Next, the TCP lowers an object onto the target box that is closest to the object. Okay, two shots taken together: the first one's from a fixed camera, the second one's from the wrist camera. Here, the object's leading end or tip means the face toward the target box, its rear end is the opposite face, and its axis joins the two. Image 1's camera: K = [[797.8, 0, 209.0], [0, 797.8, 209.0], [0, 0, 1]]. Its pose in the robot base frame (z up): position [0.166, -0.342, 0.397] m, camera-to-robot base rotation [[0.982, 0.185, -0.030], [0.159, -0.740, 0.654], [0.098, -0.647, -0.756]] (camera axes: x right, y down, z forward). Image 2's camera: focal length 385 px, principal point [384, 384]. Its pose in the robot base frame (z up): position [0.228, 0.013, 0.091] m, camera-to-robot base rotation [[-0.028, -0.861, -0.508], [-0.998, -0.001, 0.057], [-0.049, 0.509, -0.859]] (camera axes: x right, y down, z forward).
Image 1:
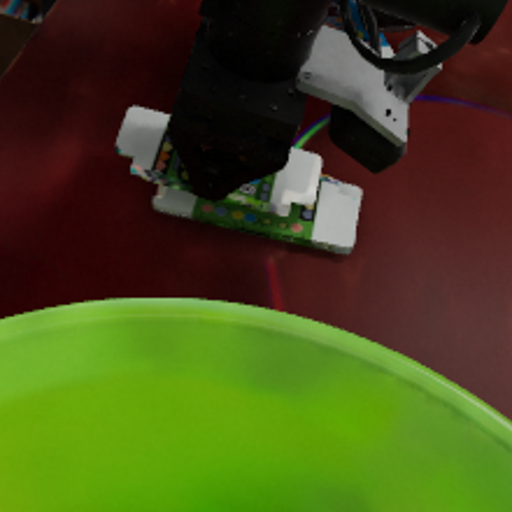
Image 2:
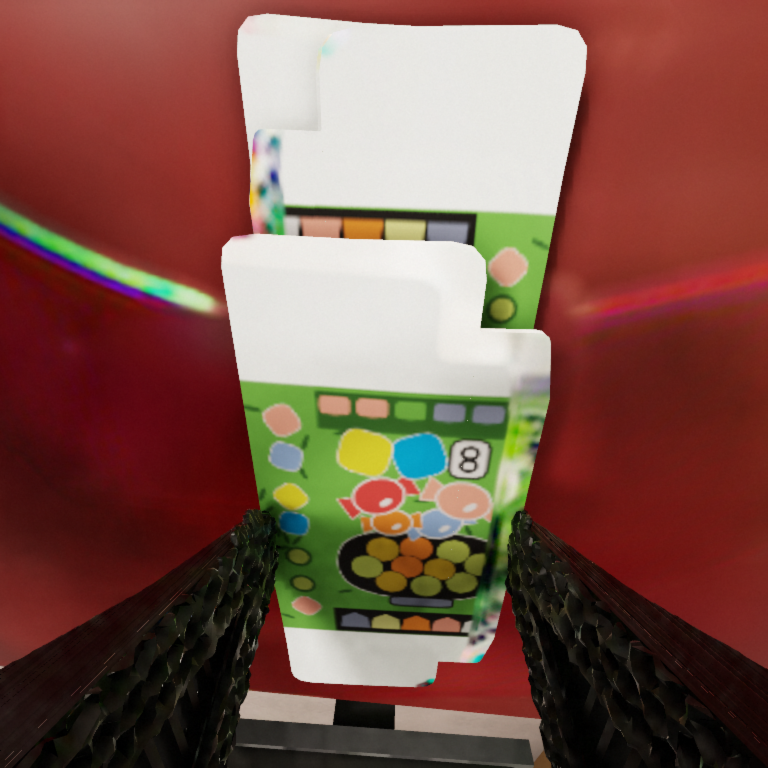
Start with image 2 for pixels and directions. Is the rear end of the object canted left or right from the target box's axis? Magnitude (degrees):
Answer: 0°
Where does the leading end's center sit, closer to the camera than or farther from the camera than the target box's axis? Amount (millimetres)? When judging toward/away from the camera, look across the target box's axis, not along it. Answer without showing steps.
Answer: Farther, 30 mm
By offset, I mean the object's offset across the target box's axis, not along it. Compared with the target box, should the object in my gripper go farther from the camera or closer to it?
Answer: It should go closer to the camera.
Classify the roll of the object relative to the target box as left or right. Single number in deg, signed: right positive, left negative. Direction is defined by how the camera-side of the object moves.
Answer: -1
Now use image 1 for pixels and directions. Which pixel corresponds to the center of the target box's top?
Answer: [259, 192]
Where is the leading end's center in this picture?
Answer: [217, 163]
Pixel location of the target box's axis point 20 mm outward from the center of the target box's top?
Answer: [263, 172]
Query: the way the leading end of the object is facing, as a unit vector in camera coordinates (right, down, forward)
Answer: [-0.17, 0.62, 0.76]
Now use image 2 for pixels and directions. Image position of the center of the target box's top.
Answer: [395, 381]
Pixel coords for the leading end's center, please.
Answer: [389, 526]
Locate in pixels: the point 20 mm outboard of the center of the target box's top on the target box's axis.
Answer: [392, 431]
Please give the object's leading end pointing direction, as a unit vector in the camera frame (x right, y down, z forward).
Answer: [0.04, -0.44, 0.90]
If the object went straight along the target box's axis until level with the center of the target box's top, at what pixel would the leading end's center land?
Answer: [391, 472]
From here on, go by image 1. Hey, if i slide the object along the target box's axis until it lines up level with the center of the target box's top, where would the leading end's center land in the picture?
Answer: [214, 183]
